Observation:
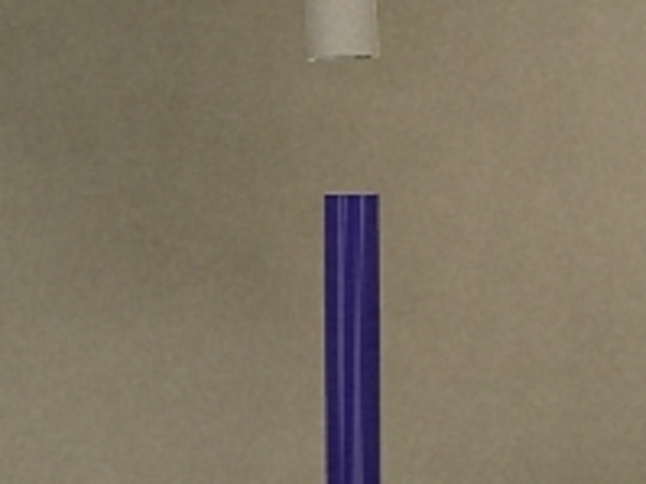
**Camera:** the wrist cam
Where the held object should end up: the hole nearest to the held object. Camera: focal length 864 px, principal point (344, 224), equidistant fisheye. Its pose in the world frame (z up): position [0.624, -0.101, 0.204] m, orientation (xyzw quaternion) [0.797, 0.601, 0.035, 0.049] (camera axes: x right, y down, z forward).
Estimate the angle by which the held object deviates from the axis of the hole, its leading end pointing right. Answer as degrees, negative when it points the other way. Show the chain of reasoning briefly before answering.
Leading end at (351, 193)
30 mm back along its center line: (353, 458)
If it were straight, that would be at (363, 455)
The difference has a component of 10.2 px left
At about 8.77 px/mm, that's 10.2 / 8.77 = 1.2 mm
Its back end leans asin(1.2 / 30) = 2° that way, so its leading end points right
=> 2

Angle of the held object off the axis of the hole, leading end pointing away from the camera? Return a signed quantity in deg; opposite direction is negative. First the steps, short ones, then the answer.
If it were straight, the held object would be seen about 94° from end-on
It's seen about 93° from end-on
Its back end leans 94 - 93 = 1° closer to the camera, so its leading end points farther from the camera
=> 1

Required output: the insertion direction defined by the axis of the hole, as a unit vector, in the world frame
[-0.97, 0.23, -0.01]

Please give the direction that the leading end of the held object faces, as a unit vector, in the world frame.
[-0.96, 0.27, -0.03]

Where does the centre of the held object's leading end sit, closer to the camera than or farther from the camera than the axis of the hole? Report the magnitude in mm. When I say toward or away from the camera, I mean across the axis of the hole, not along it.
Can't tell exactly from this view: probably between 22.0 mm closer and 2.0 mm closer. A closer look or another angle would help.

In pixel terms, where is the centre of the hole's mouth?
(343, 58)

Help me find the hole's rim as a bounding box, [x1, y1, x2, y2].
[313, 55, 372, 61]

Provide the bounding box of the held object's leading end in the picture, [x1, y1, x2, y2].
[323, 192, 378, 195]

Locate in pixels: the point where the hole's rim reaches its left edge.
(313, 59)

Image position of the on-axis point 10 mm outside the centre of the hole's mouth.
(347, 145)

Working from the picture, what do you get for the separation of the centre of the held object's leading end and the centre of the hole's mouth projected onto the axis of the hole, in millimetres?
15.1

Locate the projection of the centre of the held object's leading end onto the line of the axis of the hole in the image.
(349, 189)

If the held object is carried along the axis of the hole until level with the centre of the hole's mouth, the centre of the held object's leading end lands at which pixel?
(344, 53)

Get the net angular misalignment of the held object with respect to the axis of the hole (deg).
3
